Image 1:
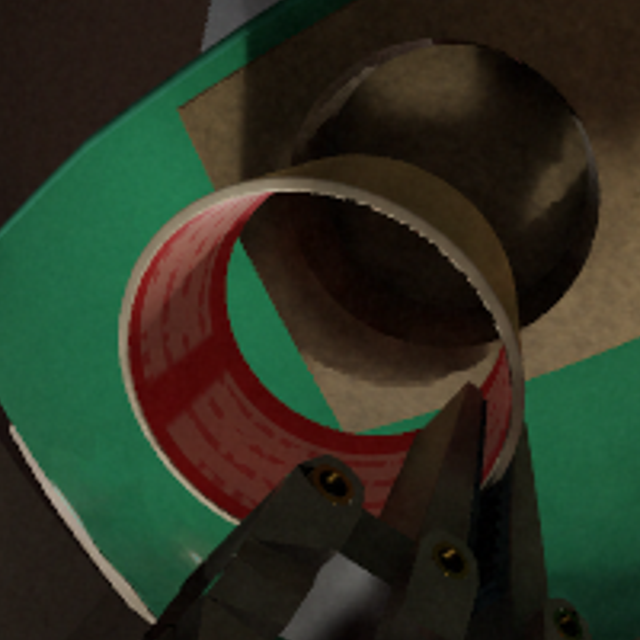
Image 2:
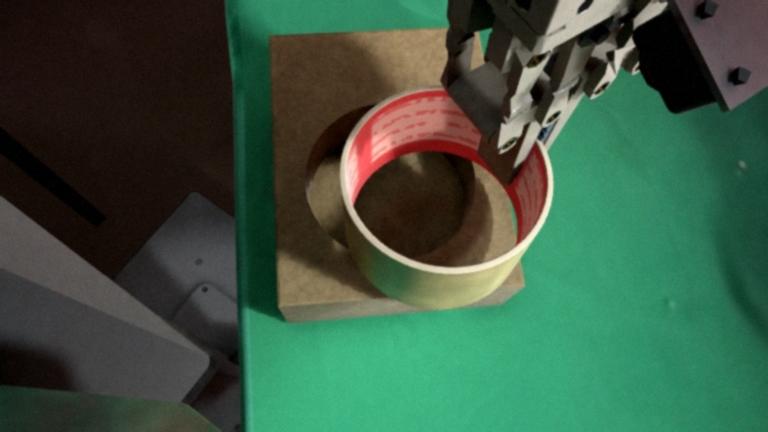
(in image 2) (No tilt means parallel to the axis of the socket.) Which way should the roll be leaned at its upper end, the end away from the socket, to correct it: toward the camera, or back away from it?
Toward the camera
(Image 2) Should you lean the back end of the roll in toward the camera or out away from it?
toward
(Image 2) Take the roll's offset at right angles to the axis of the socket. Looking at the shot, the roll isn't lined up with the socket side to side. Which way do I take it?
Left
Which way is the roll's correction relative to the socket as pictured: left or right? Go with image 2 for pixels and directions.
Left
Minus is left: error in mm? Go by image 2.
25.3 mm
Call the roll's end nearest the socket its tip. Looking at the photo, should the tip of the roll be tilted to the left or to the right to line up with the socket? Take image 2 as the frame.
To the left.
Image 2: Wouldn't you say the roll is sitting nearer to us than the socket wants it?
Yes
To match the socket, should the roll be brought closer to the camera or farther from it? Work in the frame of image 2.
Farther
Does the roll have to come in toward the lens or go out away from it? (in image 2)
out
